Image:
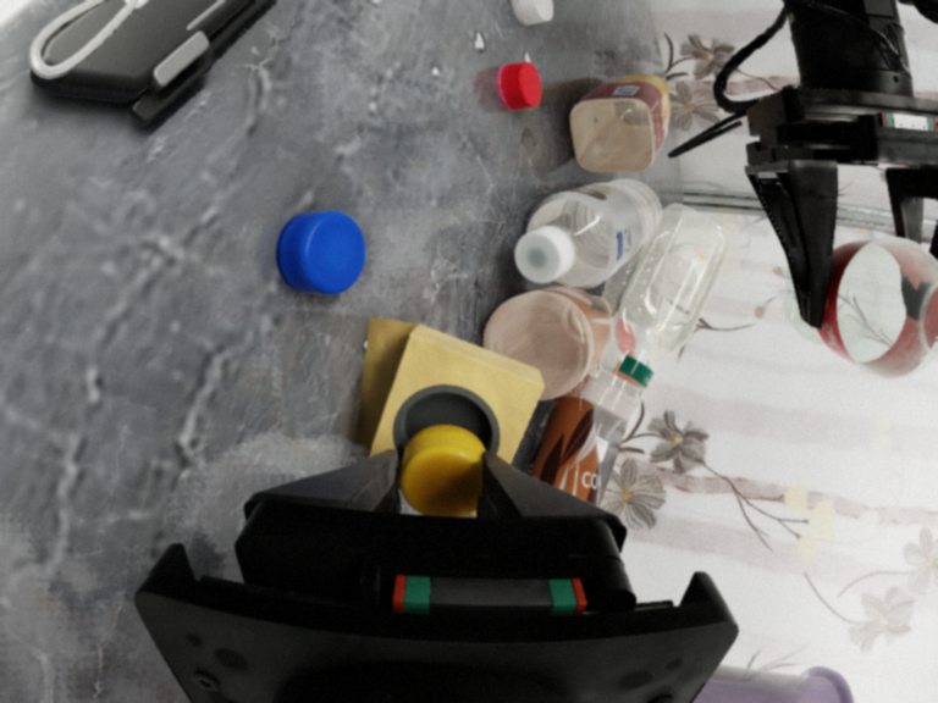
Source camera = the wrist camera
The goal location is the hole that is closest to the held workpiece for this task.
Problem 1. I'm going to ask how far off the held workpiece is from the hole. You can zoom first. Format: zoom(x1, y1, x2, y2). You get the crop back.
zoom(360, 350, 580, 570)
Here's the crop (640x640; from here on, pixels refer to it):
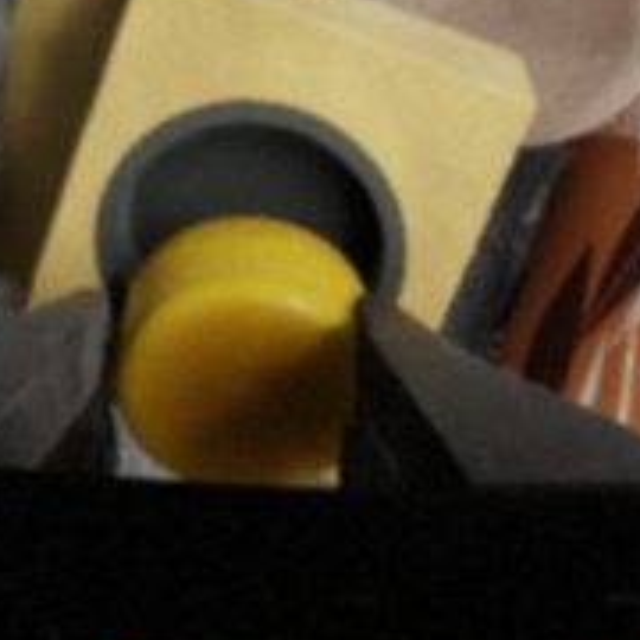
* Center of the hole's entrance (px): x=249, y=251
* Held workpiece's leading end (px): x=247, y=324
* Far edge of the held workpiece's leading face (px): x=222, y=420
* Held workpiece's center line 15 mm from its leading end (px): x=245, y=392
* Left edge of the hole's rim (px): x=118, y=219
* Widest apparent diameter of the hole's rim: 269 px
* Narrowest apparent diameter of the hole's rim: 246 px
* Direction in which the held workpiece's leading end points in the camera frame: [-0.03, -0.32, 0.95]
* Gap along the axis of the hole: 3.1 mm
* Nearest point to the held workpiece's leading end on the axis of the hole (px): x=246, y=260
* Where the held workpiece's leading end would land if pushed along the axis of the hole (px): x=249, y=314
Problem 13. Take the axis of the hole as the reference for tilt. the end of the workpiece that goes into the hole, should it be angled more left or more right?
right
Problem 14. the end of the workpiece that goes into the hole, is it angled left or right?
left
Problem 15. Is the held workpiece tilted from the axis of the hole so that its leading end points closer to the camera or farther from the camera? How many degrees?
Closer, 6°
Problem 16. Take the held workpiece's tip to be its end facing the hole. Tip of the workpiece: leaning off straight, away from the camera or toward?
Toward
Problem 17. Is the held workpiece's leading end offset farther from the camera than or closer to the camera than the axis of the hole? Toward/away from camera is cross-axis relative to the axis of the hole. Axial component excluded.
Farther
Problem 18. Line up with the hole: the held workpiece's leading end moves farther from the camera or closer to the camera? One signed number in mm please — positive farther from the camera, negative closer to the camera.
-8.3
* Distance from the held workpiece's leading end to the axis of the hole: 8.5 mm
